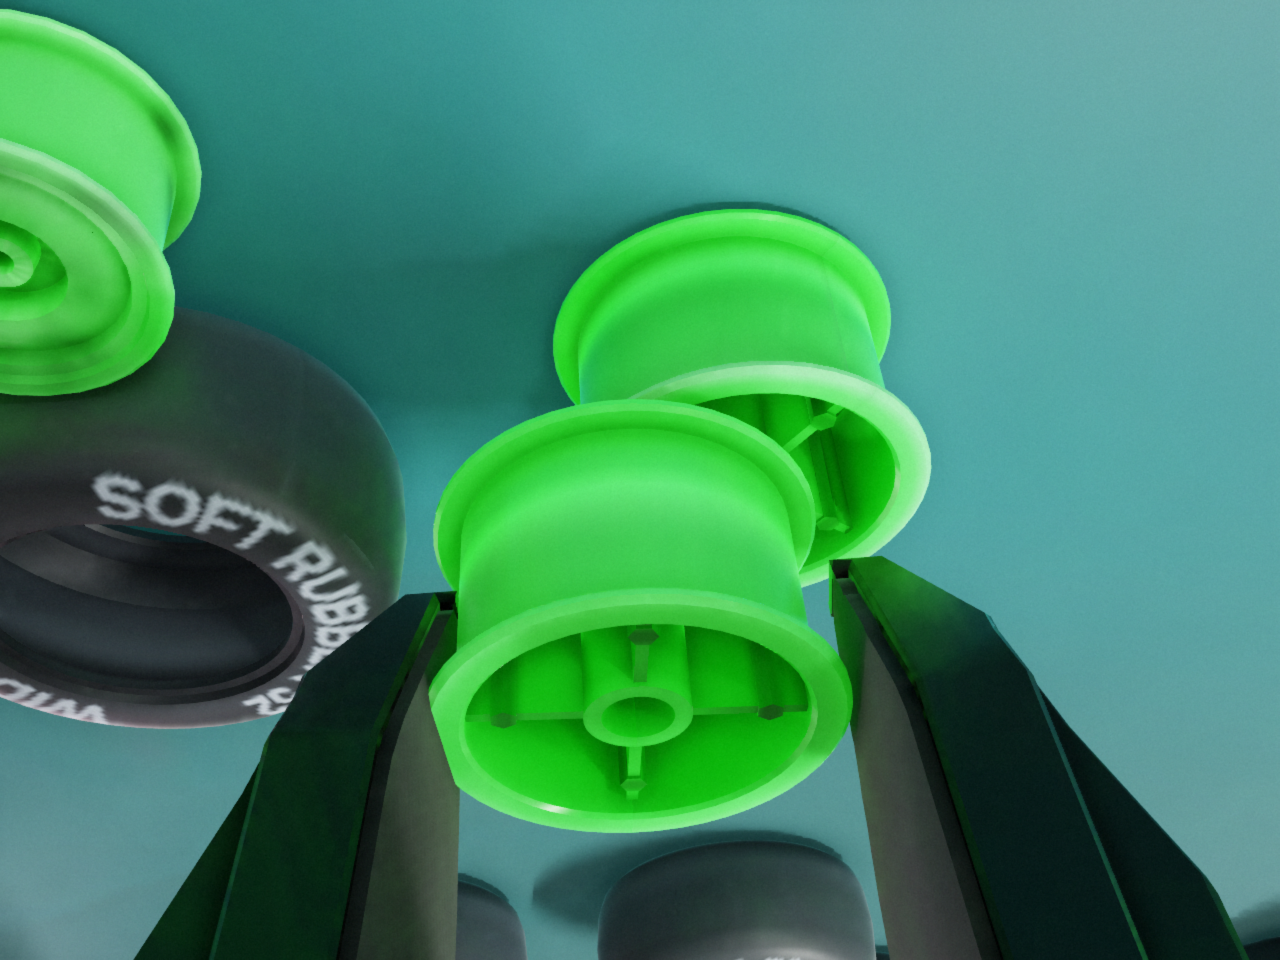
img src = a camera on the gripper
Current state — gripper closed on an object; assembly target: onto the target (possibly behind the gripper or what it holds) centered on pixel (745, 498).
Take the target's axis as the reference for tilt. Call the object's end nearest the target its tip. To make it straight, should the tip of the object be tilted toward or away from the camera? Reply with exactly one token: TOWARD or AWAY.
TOWARD
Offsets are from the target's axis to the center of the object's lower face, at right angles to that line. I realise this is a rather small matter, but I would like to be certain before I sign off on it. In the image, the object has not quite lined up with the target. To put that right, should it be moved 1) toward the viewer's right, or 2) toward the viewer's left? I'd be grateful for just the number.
1
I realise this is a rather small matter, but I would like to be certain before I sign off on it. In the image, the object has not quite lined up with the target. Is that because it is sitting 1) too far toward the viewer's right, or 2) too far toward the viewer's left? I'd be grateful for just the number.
2
